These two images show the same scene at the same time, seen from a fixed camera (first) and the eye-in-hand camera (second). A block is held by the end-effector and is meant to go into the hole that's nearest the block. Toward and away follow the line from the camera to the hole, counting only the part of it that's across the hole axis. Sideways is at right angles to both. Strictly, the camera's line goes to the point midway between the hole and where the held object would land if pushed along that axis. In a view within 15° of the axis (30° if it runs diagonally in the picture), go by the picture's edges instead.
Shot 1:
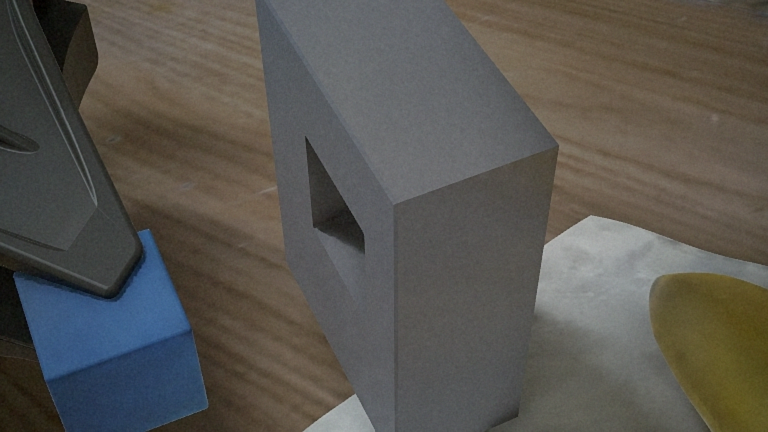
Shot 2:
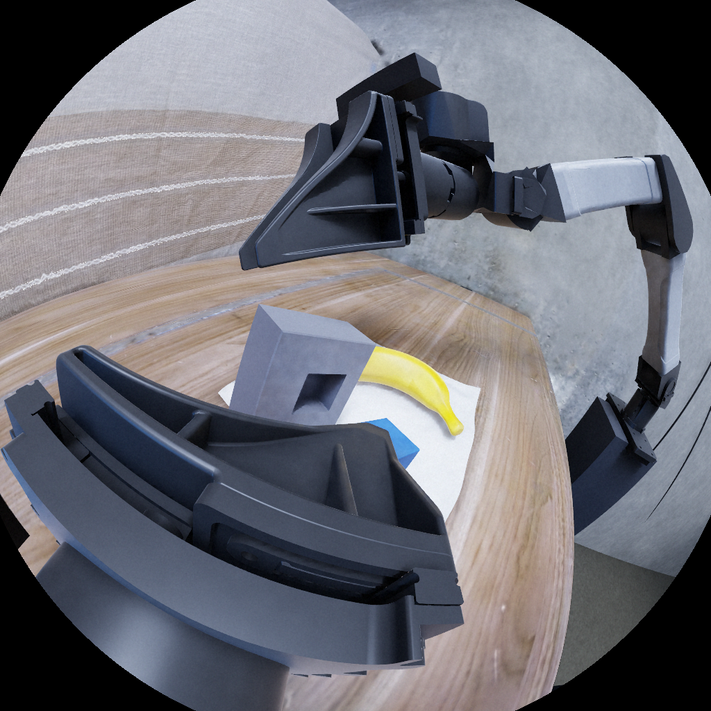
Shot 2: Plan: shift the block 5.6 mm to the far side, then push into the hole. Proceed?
Not yet. That move goes the wrong way. Move the block 5.6 mm to the near side. Then slide it straight in.
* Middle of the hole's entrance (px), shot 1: (336, 230)
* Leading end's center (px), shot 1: (180, 318)
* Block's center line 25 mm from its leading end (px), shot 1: (47, 364)
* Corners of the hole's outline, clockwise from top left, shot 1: (304, 134), (364, 234), (367, 324), (313, 227)
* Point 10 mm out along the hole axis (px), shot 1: (289, 247)
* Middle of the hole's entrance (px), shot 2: (319, 394)
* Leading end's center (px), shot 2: (360, 438)
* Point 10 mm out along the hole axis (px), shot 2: (328, 405)
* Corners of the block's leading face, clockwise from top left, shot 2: (352, 422), (386, 417), (366, 451), (332, 460)
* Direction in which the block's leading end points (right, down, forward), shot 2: [-0.60, -0.51, 0.62]
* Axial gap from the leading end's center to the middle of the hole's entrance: 34.2 mm
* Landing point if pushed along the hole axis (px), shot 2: (324, 398)
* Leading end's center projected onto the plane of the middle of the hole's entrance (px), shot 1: (347, 257)
